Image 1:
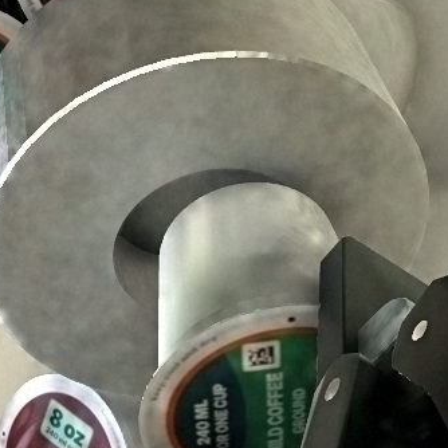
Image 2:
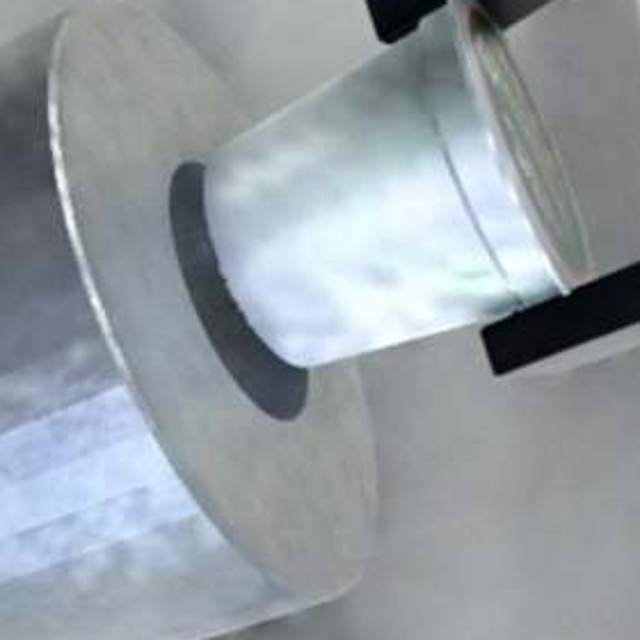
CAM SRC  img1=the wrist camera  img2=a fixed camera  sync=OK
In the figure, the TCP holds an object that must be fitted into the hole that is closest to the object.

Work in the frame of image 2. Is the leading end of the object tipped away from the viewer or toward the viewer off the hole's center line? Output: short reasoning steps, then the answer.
If it were straight, the object would be seen about 71° from end-on
It's seen about 68° from end-on
Its tail end leans 71 - 68 = 3° toward the viewer, so its leading end points away from the viewer
So: away
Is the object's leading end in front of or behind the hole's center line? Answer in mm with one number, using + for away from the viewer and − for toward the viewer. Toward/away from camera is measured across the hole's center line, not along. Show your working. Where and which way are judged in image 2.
Image 2: leading end at x=258, y=260, hole at x=243, y=289
Image 1: leading end at x=245, y=246, hole at x=213, y=248
Let g be the gap along the axis, d the offset away from image 2's camera, and s the offset downward in image 2
s ≈ -3.1 mm
In image 2 it looks 3.8 mm out along the axis: 0.94 g + 0.34 d = 3.8
In image 1 it looks 6.6 mm across the axis (right is positive): 0.87 d - 0.49 s = 6.6
Solving: g = 1.9 mm, d = 5.8 mm
So: 5.8
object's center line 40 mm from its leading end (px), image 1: x=278, y=392
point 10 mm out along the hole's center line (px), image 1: x=222, y=281
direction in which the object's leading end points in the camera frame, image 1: [-0.16, -0.62, 0.77]
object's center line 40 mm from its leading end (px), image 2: x=500, y=158
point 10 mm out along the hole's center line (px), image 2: x=302, y=265
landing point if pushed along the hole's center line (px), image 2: x=247, y=265
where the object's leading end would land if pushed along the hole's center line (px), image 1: x=243, y=240
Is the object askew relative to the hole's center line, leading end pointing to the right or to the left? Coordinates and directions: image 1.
right
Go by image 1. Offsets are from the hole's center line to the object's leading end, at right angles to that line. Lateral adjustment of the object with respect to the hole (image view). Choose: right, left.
Left
